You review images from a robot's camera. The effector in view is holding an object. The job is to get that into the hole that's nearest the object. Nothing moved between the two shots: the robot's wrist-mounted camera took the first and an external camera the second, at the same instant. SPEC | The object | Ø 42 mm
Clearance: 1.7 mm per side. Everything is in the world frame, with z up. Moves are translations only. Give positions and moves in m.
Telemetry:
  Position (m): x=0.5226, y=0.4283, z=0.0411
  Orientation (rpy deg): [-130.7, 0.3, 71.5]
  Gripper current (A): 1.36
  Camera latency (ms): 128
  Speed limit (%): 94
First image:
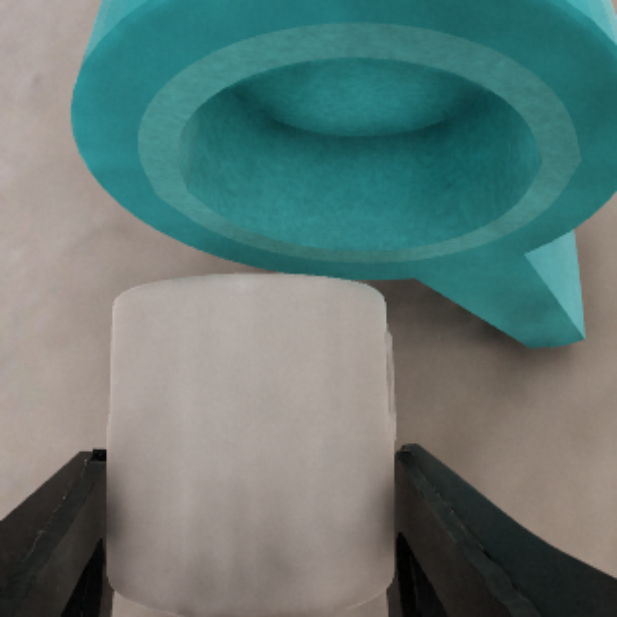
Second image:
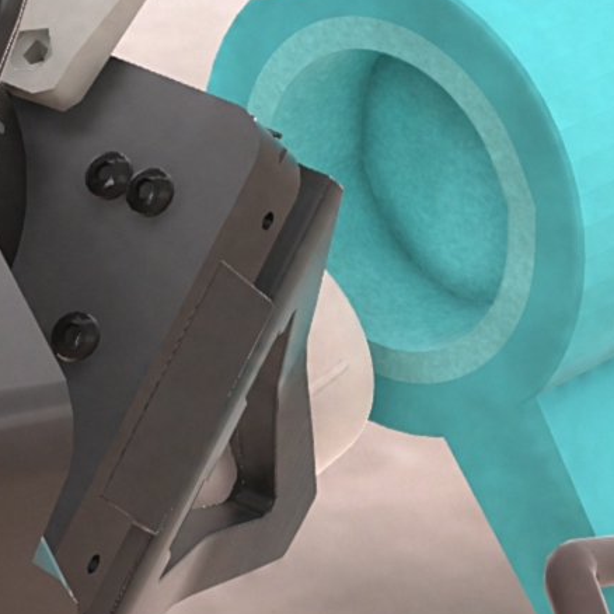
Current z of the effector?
0.0411
